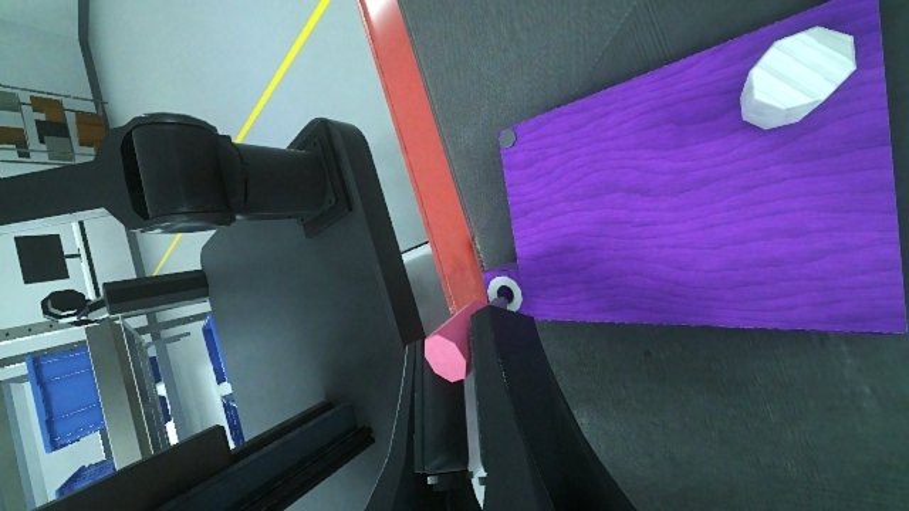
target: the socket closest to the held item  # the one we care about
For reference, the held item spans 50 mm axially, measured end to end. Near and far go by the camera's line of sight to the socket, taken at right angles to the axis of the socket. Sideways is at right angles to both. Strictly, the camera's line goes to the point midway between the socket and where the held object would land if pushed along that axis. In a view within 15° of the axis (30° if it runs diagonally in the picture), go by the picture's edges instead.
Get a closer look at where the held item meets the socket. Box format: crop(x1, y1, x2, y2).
crop(420, 230, 570, 380)
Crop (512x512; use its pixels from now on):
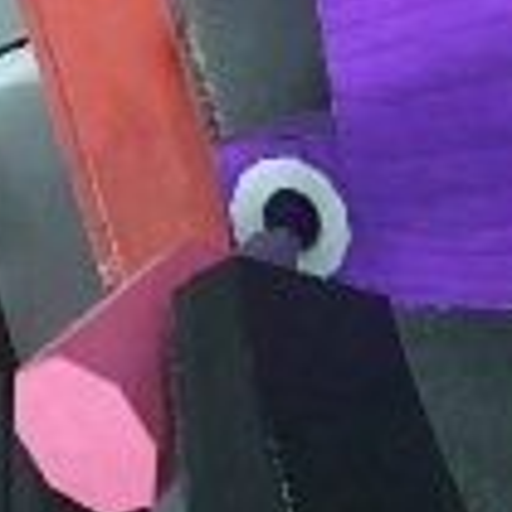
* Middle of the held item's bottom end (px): (287, 241)
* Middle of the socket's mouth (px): (287, 222)
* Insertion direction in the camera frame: [0.61, -0.14, 0.78]
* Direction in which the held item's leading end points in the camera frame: [0.56, -0.32, 0.76]
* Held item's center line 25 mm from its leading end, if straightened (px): (188, 291)
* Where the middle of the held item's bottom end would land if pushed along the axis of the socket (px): (299, 235)

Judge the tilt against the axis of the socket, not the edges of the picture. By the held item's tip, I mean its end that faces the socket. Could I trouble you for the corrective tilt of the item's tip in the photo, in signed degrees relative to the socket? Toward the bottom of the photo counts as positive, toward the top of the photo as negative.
+10°

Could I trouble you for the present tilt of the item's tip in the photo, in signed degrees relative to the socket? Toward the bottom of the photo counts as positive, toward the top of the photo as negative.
-10°
